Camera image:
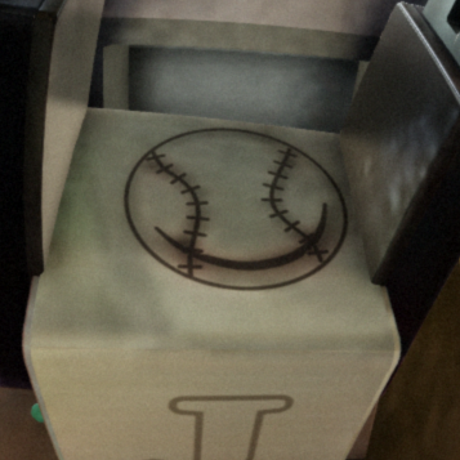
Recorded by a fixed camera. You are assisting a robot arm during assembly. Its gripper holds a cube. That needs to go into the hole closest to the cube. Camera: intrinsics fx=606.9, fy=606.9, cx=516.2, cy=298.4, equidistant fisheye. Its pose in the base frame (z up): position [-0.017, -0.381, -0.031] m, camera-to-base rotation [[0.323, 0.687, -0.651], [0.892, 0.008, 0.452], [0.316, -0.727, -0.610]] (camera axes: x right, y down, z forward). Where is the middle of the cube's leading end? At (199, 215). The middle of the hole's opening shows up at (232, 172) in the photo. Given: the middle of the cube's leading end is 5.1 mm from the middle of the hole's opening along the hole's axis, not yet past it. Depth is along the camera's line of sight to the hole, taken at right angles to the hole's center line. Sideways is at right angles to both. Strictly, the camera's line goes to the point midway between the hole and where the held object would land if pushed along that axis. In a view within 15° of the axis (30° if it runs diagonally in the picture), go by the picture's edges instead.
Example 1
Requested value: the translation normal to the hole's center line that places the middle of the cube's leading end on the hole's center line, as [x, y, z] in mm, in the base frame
[0.0, 3.7, 3.0]

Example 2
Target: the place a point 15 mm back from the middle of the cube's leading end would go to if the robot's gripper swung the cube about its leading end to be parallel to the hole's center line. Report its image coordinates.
(191, 301)

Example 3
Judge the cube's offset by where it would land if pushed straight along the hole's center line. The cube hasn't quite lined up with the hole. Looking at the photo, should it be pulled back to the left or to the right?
It should be pulled back to the right.

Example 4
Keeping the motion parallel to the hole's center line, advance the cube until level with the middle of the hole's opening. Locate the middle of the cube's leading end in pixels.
(202, 191)

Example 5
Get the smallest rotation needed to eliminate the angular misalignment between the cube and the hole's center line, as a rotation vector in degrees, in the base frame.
[0, -8, -3]

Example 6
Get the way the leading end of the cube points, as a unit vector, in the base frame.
[-0.99, -0.06, 0.14]

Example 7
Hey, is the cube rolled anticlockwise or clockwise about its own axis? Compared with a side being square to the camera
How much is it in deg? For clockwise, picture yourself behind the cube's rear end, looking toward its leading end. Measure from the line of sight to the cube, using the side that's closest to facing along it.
5 degrees clockwise

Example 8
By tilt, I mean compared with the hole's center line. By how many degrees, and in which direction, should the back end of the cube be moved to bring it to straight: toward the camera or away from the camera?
8°, toward the camera

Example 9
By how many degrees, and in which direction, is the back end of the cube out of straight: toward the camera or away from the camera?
8°, away from the camera

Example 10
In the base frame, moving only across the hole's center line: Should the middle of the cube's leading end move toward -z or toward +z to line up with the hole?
+z

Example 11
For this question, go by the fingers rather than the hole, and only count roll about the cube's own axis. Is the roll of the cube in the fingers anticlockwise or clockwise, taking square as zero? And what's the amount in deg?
3 degrees anticlockwise

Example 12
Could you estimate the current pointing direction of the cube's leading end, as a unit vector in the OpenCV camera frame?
[-0.33, -0.78, 0.53]

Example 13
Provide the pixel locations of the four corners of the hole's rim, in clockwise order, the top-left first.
(103, 44), (383, 62), (340, 274), (117, 271)

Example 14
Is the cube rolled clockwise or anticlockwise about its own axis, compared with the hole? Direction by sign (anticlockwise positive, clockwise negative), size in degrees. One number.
-6

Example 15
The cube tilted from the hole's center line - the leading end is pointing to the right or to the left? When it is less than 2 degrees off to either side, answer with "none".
left

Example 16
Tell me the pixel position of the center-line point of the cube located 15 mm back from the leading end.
(200, 314)

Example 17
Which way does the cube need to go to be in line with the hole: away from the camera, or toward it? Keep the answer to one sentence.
It needs to go toward the camera.

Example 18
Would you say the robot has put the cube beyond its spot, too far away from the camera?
Yes
